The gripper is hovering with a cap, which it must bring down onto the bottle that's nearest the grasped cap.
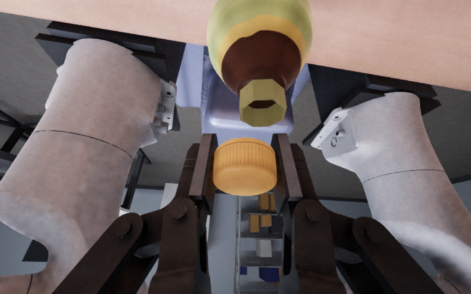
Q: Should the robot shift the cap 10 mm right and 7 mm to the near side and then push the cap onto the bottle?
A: Not yet. Swing the cap's rear end 10.5° to the far side, pivoting on its leading end. Then make that move, and guide it straight on.
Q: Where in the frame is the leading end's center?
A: [244, 155]
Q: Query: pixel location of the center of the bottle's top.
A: [262, 114]
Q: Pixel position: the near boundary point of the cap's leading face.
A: [242, 136]
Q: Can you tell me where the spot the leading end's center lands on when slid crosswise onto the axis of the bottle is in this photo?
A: [263, 149]
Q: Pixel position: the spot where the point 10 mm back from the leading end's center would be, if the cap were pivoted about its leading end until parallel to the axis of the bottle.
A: [244, 173]
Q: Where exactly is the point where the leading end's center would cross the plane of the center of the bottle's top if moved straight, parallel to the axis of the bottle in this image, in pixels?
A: [244, 122]
